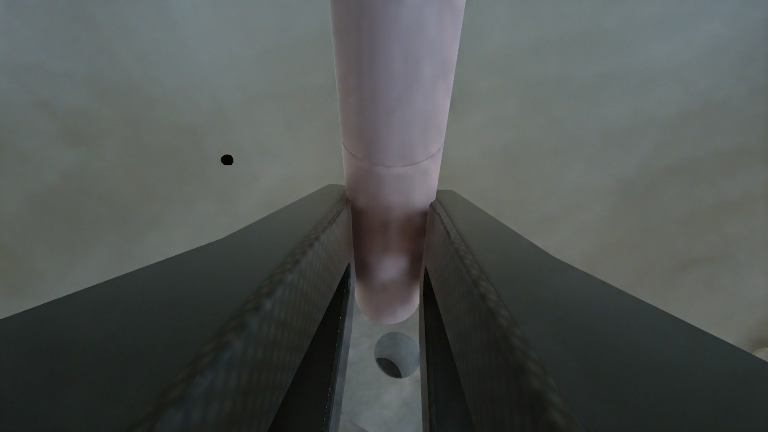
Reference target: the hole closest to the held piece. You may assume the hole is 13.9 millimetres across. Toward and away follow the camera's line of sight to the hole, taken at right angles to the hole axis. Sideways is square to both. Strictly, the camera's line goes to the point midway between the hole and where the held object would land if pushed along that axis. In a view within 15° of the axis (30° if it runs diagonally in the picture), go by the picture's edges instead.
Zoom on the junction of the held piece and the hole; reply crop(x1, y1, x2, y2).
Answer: crop(170, 22, 580, 432)
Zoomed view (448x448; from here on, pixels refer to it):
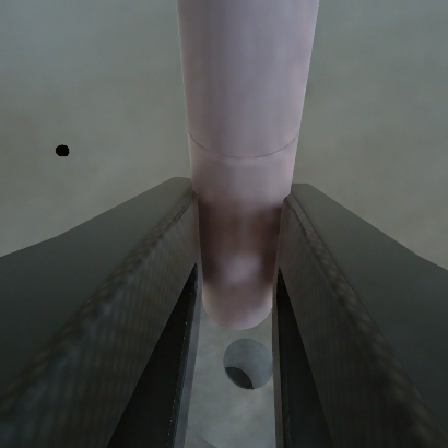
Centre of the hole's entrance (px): (248, 362)
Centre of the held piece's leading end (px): (237, 298)
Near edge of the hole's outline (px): (236, 385)
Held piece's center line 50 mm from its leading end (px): (245, 55)
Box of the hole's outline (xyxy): [223, 338, 273, 389]
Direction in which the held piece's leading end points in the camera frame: [-0.01, 0.65, 0.76]
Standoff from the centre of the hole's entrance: 41.6 mm
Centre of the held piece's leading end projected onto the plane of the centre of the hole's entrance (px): (202, 374)
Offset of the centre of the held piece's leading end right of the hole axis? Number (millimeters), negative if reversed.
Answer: -8.9
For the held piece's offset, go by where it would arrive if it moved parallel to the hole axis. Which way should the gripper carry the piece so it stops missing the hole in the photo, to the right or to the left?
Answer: It should carry it to the right.
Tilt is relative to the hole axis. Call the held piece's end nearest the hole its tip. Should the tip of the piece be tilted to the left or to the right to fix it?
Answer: The tip should be tilted to the left.
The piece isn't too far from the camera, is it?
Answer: No, it isn't.
